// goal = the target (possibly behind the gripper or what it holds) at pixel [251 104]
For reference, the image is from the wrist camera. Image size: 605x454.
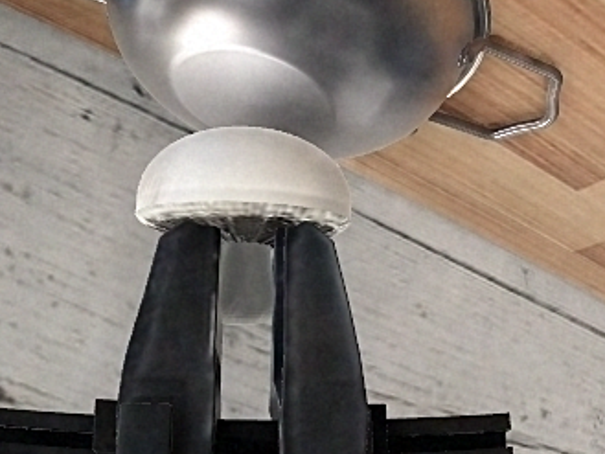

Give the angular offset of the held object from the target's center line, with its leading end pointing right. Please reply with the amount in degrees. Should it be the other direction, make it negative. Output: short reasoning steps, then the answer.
Leading end at (249, 137)
30 mm back along its center line: (240, 276)
If it were straight, that would be at (205, 263)
The difference has a component of 38.4 px right
At about 4.93 px/mm, that's 38.4 / 4.93 = 7.8 mm
Its rear end leans asin(7.8 / 30) = 15° that way, so its leading end points left
Final answer: -15

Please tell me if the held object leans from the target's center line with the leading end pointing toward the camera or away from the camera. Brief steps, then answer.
If it were straight, the held object would be seen about 61° from end-on
It's seen about 74° from end-on
Its rear end leans 74 - 61 = 13° away from the camera, so its leading end points toward the camera
Final answer: toward

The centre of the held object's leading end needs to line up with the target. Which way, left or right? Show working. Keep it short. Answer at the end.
Leading end at (249, 137), target at (251, 104)
Gap along the axis ≈ 8.2 mm
Pushed straight on, it lands at (259, 106)
Its miss has a component of 8.3 px right
Scale that way ≈ 4.52 px/mm
Offset = 8.3 / 4.52 = 1.8 mm
Final answer: left
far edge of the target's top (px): (236, 148)
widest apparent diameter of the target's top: 197 px
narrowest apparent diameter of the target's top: 104 px
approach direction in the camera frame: [0.28, -0.87, 0.41]
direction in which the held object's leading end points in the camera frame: [0.05, -0.98, 0.19]
